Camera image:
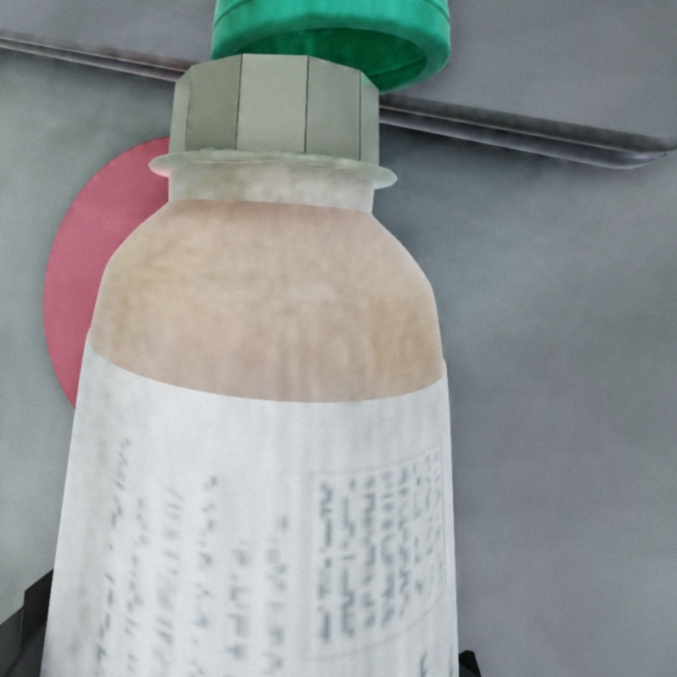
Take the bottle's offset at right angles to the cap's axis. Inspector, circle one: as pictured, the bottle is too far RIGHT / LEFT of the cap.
Left
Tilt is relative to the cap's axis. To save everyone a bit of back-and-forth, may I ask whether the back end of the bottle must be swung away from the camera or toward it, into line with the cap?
Away
